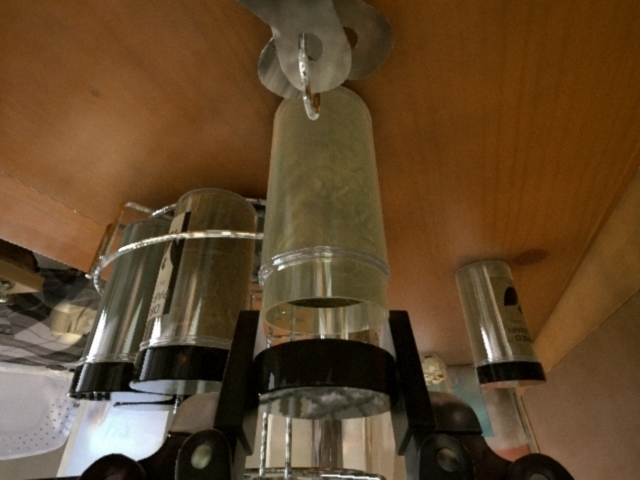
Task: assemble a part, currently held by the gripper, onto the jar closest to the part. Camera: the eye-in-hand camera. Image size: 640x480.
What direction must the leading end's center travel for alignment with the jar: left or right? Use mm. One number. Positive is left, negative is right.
-0.4
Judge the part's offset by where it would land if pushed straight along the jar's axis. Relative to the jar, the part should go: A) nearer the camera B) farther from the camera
A
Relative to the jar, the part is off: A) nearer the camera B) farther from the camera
B
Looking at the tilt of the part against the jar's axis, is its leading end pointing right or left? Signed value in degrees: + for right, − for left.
0
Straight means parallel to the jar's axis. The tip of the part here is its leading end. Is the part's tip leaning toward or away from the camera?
It's leaning away from the camera.
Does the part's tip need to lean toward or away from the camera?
It needs to lean toward the camera.
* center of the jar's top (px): (325, 318)
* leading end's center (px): (324, 364)
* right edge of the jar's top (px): (389, 317)
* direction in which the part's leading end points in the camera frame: [0.00, -0.79, 0.62]
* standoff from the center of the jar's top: 12.2 mm
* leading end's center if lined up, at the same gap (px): (325, 358)
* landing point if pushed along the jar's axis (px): (323, 327)
